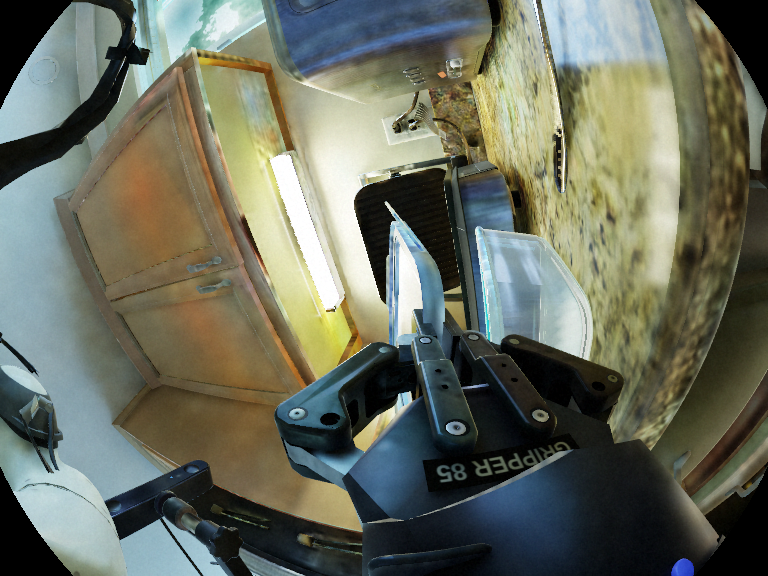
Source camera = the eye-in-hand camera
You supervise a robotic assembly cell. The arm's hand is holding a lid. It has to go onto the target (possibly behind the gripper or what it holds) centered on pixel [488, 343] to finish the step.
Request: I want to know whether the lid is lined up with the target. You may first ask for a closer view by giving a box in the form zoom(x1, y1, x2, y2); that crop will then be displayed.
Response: zoom(210, 146, 640, 576)
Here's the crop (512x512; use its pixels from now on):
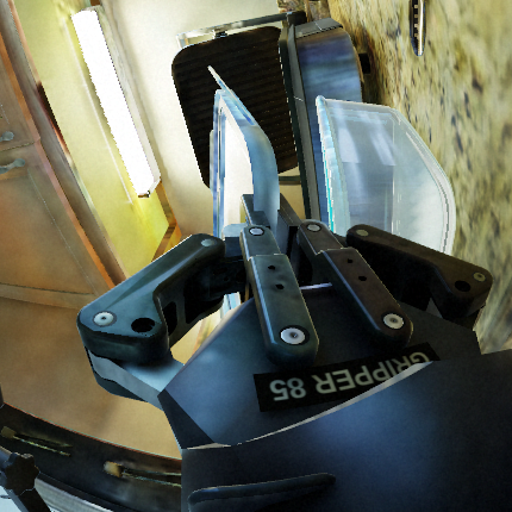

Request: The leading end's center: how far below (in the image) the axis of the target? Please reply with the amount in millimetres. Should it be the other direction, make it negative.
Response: -14

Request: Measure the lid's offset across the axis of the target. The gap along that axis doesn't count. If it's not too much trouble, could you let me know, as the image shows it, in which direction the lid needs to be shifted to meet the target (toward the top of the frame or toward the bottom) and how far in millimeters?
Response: Toward the bottom of the frame, 14 mm

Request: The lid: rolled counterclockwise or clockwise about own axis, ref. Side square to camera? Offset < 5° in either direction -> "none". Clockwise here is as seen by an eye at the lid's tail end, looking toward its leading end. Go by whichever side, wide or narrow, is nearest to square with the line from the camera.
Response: Clockwise

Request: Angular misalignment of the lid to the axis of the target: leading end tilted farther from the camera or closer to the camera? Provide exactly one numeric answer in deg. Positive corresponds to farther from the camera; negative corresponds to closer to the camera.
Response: 23

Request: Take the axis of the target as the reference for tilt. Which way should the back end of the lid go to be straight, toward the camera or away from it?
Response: Away from the camera, by 23°.

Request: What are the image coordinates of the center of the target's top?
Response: (331, 235)

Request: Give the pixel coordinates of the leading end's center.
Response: (240, 222)

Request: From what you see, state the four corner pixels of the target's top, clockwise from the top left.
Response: (313, 86), (332, 202), (330, 246), (334, 396)

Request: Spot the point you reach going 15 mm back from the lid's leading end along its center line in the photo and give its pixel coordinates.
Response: (220, 223)

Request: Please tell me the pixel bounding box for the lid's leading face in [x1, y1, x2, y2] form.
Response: [223, 83, 286, 389]

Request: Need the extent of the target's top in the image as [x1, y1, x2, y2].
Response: [313, 86, 334, 396]

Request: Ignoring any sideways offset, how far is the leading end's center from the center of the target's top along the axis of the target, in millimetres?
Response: 64 mm

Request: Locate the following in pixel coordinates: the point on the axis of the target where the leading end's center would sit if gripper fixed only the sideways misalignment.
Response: (242, 242)

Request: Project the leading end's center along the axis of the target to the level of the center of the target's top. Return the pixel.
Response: (329, 214)

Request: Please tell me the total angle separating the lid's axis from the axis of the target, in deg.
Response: 23
